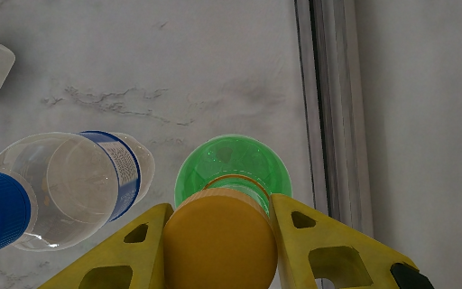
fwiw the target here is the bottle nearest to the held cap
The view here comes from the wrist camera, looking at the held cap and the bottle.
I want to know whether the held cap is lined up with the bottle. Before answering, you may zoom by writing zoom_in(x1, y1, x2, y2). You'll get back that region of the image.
zoom_in(140, 119, 310, 289)
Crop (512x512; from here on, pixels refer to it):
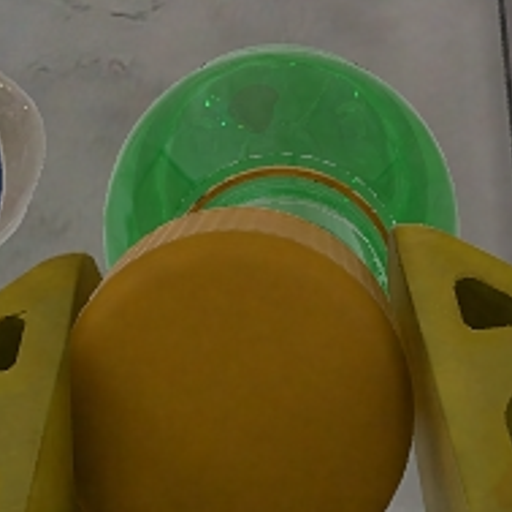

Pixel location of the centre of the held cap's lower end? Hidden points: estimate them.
(240, 370)

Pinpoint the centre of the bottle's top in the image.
(281, 313)

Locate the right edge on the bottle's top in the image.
(393, 314)

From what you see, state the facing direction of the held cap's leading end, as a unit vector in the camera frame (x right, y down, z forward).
[0.02, -0.01, 1.00]

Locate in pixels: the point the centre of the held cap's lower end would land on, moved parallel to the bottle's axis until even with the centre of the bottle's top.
(247, 310)

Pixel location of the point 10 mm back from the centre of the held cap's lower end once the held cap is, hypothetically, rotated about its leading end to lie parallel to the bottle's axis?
(235, 408)

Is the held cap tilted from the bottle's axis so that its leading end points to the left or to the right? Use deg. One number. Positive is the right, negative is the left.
1
